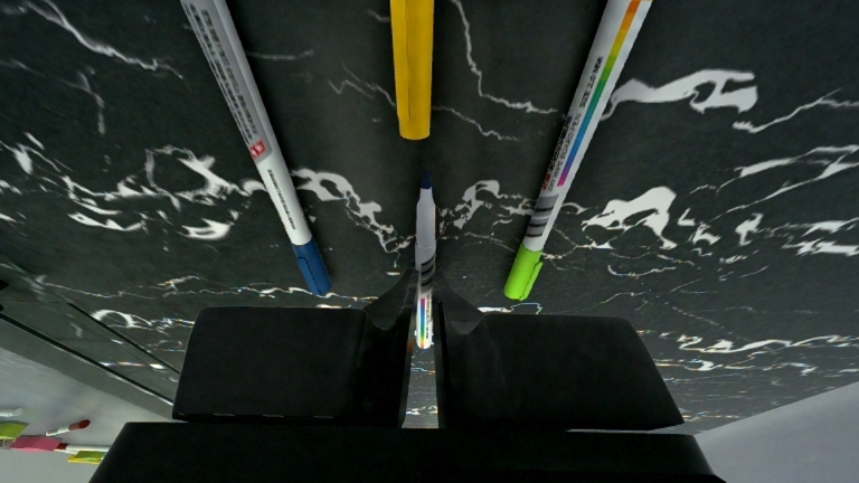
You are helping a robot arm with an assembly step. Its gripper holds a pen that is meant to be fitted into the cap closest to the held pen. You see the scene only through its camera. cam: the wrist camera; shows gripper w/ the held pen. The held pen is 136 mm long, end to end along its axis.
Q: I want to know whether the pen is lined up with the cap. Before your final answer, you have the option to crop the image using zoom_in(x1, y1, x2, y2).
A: zoom_in(350, 80, 510, 240)
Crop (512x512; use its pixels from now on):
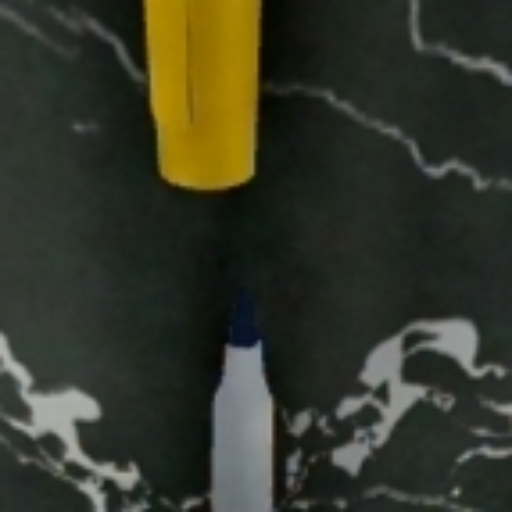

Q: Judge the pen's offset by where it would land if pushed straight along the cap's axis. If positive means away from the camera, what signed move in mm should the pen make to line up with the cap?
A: +4.5 mm

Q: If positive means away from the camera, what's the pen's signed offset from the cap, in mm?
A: -4.5 mm

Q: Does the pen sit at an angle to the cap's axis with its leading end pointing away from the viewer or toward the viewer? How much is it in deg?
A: away, 3°
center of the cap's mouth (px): x=207, y=170
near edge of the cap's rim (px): x=206, y=186
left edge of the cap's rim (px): x=166, y=170
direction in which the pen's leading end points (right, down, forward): [0.02, -0.76, -0.64]
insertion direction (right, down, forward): [0.02, -0.73, -0.69]
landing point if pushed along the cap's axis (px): x=245, y=186
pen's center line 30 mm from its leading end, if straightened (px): x=242, y=473
